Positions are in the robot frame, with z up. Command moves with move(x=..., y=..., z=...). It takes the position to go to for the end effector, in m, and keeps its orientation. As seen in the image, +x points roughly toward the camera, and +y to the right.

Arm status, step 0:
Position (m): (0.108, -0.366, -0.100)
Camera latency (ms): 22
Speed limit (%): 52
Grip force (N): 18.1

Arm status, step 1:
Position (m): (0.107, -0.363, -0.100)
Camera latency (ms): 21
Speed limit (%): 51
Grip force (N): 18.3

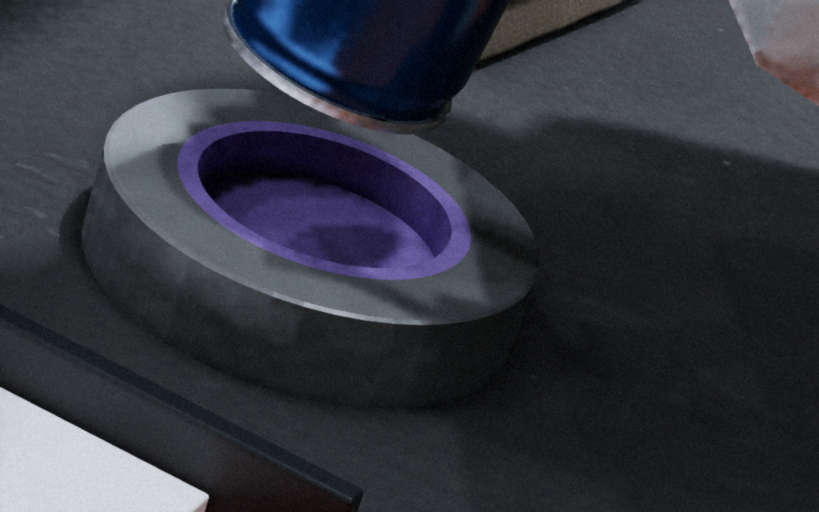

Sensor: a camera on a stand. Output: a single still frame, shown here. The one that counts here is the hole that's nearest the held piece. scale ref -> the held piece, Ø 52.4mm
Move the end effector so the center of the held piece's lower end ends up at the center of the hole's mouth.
move(x=0.100, y=-0.357, z=-0.133)

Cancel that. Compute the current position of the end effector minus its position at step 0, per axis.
(-0.001, 0.003, 0.000)
